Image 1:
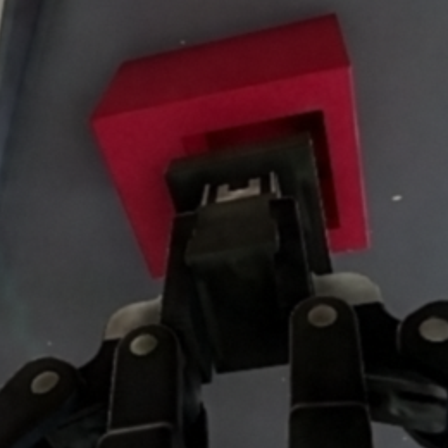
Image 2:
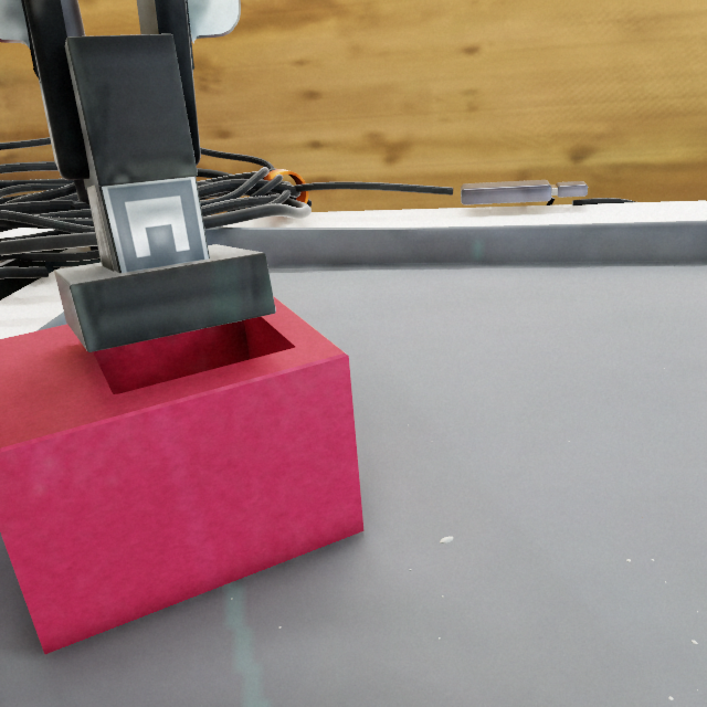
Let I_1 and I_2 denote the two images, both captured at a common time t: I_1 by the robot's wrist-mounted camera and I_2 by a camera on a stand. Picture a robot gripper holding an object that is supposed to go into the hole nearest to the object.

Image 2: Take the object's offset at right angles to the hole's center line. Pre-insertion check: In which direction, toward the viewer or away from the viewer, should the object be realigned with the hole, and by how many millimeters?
Away from the viewer, 4 mm

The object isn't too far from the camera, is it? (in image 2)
No, it isn't.

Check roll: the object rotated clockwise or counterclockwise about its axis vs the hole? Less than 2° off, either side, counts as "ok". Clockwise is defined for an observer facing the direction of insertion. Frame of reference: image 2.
ok

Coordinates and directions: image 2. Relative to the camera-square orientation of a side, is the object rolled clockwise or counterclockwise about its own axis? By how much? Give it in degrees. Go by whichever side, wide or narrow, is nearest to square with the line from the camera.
9° counterclockwise

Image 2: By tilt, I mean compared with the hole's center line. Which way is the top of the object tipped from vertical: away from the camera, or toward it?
away

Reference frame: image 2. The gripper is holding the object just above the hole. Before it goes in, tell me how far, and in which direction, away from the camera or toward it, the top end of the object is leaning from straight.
10 degrees, away from the camera
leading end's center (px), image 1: [252, 207]
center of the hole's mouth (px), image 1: [263, 184]
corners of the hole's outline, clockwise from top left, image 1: [180, 137], [323, 108], [340, 228], [214, 247]
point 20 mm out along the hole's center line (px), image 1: [263, 220]
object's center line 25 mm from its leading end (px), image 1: [250, 243]
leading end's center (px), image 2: [165, 320]
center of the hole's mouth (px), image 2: [184, 339]
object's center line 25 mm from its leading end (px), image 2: [145, 214]
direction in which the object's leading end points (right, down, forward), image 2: [0.12, 0.96, 0.26]
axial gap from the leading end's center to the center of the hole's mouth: 7 mm
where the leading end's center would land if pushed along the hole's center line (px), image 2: [171, 348]
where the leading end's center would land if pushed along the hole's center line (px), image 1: [253, 195]
